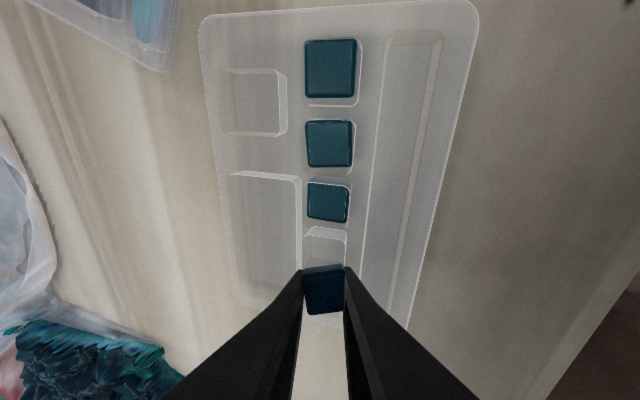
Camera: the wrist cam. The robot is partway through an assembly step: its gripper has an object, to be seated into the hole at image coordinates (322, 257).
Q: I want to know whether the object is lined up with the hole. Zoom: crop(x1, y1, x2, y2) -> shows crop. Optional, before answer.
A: crop(270, 210, 410, 350)
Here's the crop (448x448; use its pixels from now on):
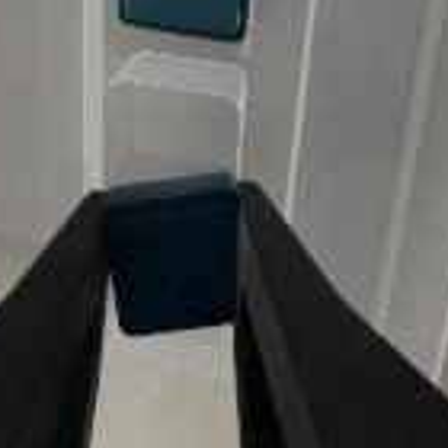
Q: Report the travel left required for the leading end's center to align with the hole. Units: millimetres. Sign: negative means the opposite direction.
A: 5.9
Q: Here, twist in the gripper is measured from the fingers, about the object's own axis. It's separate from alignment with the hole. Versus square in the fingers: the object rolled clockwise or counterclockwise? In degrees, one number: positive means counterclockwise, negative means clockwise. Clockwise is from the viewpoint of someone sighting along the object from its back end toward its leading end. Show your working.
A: Across its leading end, its midline runs from (114, 243) to (243, 226)
Square in the fingers, that would run from (113, 232) to (244, 237)
So it's rolled about 10° counterclockwise
Answer: 10
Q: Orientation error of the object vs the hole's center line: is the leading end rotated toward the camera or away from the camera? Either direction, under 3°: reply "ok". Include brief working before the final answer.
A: Leading end at (178, 235)
10 mm back along its center line: (180, 270)
If it were straight, that would be at (163, 283)
The difference has a component of 15.2 px toward the camera
At about 5.27 px/mm, that's 15.2 / 5.27 = 2.9 mm
Its back end leans asin(2.9 / 10) = 17° that way, so its leading end points away from the camera
Answer: away
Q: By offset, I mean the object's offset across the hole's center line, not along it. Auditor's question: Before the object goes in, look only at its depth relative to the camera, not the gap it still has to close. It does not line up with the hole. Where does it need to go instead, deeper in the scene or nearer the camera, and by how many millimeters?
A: Nearer the camera, 8.3 mm
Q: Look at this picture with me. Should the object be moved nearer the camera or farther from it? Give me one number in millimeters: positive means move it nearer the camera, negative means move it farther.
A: +8.3 mm
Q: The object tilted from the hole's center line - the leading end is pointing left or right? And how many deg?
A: 9° left
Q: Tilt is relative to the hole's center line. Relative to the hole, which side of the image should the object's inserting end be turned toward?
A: Right
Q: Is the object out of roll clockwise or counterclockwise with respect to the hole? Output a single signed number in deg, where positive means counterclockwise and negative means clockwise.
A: 12
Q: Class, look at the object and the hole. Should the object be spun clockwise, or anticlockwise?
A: clockwise
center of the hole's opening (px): (169, 151)
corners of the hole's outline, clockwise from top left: (103, 77), (244, 100), (233, 223), (102, 196)
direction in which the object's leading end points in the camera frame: [0.01, -0.14, 0.99]
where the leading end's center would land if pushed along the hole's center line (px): (189, 204)
